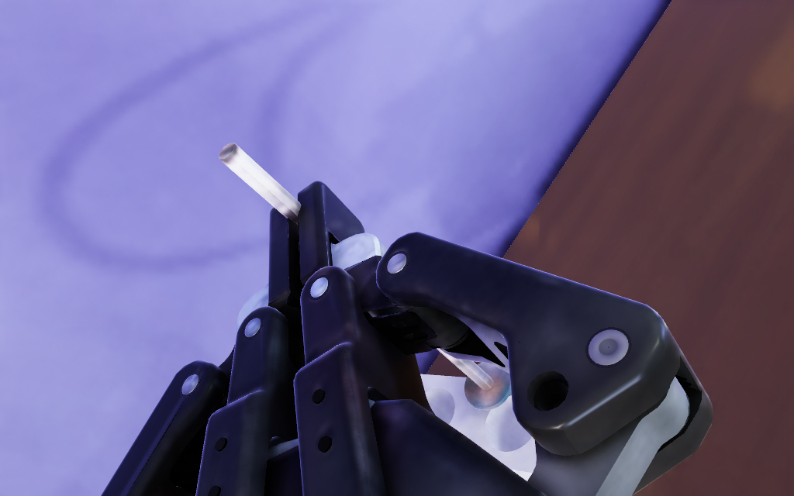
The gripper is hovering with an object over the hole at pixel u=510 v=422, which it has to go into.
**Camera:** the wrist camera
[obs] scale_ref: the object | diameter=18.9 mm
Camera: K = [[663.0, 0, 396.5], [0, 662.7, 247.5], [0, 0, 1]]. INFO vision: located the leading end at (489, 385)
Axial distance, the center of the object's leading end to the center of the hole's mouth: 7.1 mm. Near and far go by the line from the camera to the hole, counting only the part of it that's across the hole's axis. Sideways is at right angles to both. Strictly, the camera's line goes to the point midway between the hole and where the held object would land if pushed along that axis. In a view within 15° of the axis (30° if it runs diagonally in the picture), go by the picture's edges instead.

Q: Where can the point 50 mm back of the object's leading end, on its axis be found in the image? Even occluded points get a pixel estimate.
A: (418, 322)
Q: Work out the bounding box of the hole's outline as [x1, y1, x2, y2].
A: [484, 395, 537, 451]
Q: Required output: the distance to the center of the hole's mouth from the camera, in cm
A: 24.5 cm
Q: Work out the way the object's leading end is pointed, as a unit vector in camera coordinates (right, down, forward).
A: [0.54, 0.53, 0.66]
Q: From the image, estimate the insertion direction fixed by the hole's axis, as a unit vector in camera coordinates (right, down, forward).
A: [0.59, 0.57, 0.57]
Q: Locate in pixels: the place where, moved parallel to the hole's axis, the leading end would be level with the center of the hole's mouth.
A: (499, 394)
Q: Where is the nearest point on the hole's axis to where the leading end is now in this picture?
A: (500, 414)
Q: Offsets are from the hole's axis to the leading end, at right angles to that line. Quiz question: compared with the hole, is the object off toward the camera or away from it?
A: Away from it
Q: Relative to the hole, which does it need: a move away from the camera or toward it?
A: toward
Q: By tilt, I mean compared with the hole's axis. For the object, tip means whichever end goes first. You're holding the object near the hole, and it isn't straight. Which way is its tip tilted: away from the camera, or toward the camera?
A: away
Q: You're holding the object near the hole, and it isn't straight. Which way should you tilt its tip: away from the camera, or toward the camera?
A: toward
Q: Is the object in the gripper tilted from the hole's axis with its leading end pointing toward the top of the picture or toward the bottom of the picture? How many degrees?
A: 0°
